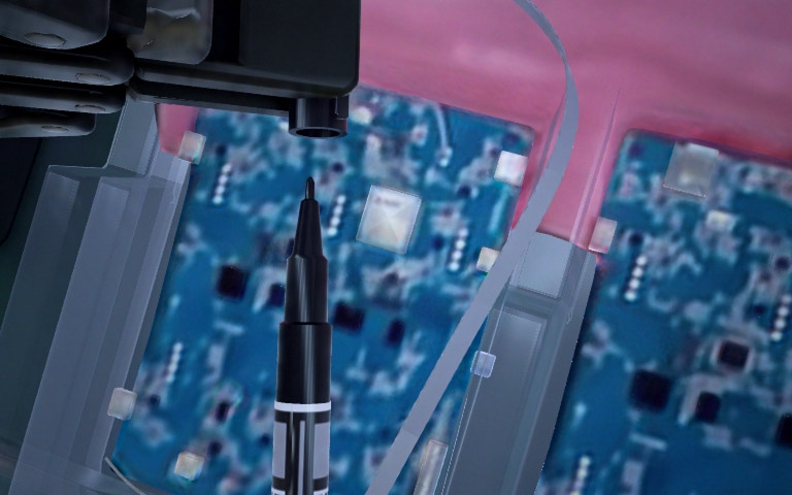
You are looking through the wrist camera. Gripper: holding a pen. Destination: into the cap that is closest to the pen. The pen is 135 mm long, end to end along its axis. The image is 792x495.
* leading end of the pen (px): (310, 177)
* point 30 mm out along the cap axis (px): (311, 294)
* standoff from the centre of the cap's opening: 9 mm
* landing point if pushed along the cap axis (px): (312, 128)
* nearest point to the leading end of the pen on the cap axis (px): (315, 179)

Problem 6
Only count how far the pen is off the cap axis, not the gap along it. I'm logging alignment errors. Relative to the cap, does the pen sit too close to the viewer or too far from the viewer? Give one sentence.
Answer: It sits too close to the viewer.

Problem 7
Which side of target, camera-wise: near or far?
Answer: Near.
